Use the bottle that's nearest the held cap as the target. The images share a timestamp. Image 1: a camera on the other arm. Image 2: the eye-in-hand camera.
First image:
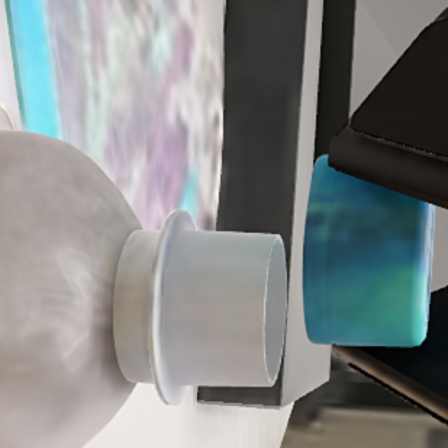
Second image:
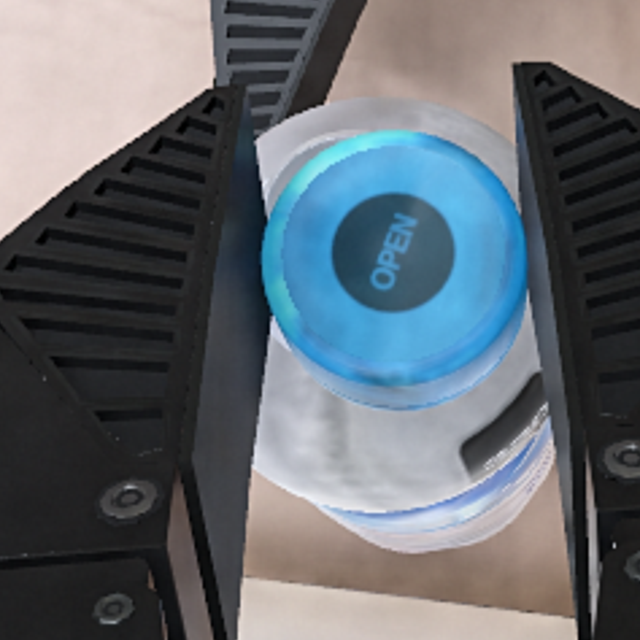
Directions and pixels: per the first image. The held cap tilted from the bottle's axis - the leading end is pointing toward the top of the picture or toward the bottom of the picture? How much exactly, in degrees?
0°
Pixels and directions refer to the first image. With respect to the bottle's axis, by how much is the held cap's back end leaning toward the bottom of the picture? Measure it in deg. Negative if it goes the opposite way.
0
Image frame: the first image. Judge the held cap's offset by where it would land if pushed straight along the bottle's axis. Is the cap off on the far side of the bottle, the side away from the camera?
Yes
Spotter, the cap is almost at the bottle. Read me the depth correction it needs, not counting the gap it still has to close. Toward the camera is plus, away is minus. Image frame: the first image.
+6 mm
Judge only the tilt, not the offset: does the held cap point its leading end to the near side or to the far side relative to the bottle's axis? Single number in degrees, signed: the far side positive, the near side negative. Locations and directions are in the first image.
1
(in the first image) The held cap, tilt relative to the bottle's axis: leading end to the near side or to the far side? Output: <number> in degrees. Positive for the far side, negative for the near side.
1
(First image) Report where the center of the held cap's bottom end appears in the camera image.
[316, 250]
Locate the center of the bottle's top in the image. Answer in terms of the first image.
[275, 310]
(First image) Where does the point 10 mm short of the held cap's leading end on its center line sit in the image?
[382, 250]
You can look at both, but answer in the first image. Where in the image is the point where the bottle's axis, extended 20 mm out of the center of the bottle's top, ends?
[410, 314]
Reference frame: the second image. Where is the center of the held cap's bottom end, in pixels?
[401, 287]
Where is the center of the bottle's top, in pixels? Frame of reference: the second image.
[352, 223]
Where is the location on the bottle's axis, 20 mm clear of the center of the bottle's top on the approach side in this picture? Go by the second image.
[337, 180]
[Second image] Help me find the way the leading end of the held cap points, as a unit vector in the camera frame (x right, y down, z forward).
[0.01, 0.27, 0.96]
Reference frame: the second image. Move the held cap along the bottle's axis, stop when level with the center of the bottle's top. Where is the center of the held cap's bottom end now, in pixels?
[403, 295]
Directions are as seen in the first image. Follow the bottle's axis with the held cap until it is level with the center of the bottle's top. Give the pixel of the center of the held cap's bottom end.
[283, 250]
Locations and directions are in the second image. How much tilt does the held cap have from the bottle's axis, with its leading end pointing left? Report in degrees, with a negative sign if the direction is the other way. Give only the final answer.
0
